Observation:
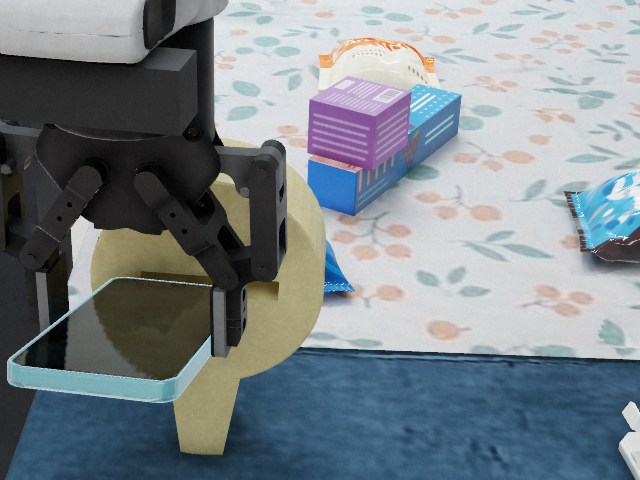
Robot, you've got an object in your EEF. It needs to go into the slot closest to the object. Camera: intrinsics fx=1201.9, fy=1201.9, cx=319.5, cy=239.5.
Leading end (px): (181, 290)
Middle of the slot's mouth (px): (207, 285)
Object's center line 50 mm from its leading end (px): (155, 316)
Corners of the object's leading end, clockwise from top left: (121, 276), (242, 287), (241, 305), (121, 293)
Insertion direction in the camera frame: [0.02, -0.48, 0.88]
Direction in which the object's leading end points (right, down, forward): [0.15, -0.22, 0.96]
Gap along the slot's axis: 6.1 mm
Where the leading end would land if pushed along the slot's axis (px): (182, 284)
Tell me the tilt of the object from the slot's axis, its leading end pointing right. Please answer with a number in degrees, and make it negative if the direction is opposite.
+11
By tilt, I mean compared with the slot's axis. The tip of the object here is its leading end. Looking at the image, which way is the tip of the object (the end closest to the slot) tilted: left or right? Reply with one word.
right
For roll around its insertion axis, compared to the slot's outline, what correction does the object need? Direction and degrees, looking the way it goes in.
Clockwise 2°
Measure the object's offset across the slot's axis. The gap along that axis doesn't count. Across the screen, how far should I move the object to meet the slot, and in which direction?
13.1 mm to the right
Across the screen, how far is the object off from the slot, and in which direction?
13.1 mm to the left
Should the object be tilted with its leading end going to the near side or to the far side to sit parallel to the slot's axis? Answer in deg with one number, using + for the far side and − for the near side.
-14
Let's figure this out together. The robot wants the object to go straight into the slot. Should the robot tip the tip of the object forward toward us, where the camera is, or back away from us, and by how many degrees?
Forward toward us, 14 degrees.
